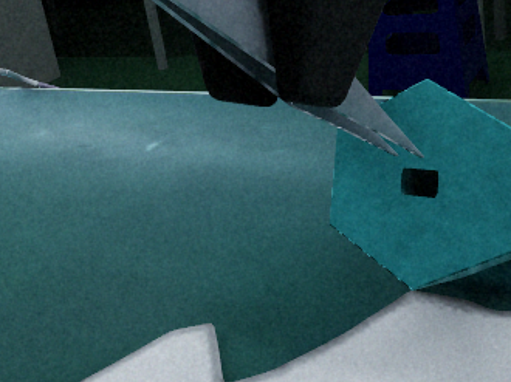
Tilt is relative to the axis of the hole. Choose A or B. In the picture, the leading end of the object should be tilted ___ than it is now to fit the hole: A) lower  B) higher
B

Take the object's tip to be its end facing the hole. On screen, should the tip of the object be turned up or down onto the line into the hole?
up

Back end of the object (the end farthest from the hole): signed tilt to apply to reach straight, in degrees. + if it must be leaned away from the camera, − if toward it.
-4°

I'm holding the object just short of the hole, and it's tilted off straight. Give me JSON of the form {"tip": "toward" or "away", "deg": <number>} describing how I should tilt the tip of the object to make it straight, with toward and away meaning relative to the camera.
{"tip": "away", "deg": 4}

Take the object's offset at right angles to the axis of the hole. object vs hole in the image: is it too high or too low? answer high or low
high

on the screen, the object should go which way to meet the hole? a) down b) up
a

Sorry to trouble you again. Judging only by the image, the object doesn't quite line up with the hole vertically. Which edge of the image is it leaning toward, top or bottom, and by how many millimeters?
Top, 5 mm
